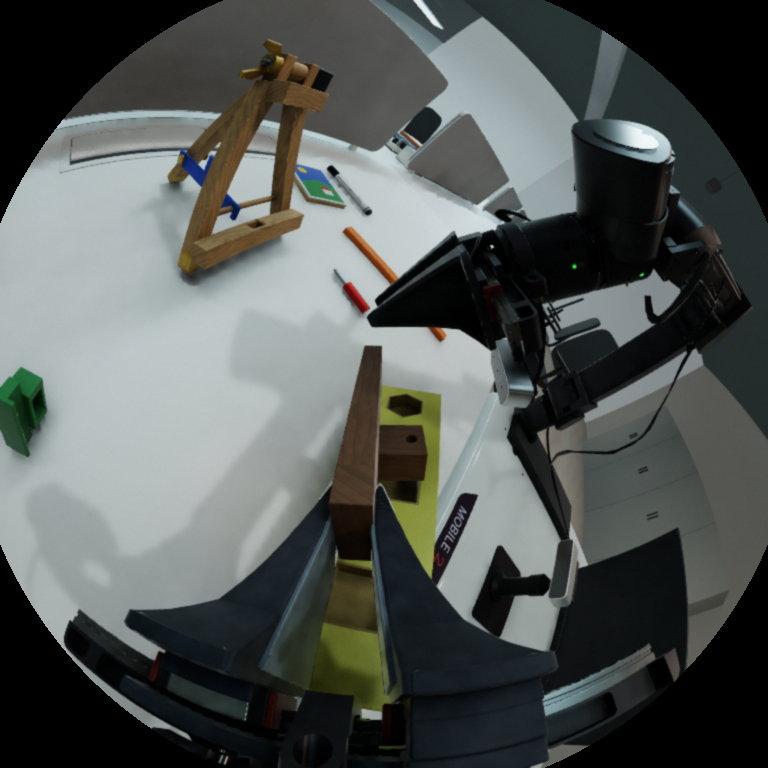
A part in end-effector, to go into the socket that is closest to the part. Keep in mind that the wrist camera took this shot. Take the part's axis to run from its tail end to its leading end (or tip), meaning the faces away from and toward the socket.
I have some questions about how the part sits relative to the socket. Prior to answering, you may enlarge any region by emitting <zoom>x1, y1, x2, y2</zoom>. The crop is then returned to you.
<zoom>290, 400, 460, 570</zoom>
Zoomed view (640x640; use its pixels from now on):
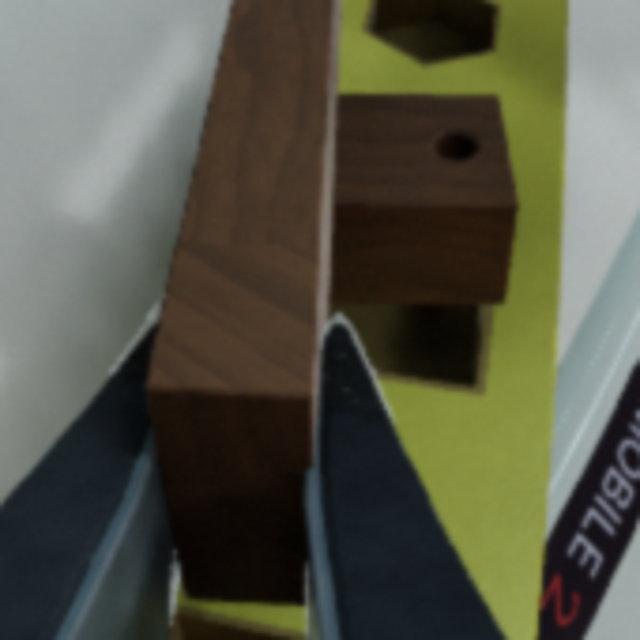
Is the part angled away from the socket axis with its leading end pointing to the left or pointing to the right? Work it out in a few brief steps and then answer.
Leading end at (397, 244)
30 mm back along its center line: (404, 88)
If it were straight, that would be at (418, 106)
The difference has a component of 16.2 px to the left
At about 7.0 px/mm, that's 16.2 / 7.0 = 2.3 mm
Its tail end leans asin(2.3 / 30) = 4° that way, so its leading end points to the right
=> right
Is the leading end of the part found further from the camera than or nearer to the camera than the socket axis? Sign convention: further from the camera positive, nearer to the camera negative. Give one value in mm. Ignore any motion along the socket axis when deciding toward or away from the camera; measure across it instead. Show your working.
Leading end at (397, 244), socket at (379, 294)
Gap along the axis ≈ 10.6 mm
Pushed straight in, it lands at (390, 285)
Its miss has a component of 10.5 px further from the camera
Scale that way ≈ 4.65 px/mm
Offset = 10.5 / 4.65 = 2.3 mm
=> 2.3
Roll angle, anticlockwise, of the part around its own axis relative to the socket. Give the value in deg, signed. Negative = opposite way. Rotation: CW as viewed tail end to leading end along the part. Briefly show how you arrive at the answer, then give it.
Across its leading end, its midline runs from (296, 242) to (496, 244)
Matched to the socket, that would run from (298, 232) to (497, 254)
So it's rolled about 9° anticlockwise
=> 9
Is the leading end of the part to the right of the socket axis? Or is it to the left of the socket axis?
right
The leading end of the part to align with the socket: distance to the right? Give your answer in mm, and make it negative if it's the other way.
-1.5
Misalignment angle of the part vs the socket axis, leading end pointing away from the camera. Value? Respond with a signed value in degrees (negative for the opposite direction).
-8
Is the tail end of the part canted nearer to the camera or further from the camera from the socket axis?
further
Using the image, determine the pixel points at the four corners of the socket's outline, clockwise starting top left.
(295, 209), (492, 242), (475, 387), (254, 348)
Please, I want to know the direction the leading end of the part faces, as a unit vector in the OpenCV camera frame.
[-0.01, 0.90, 0.43]
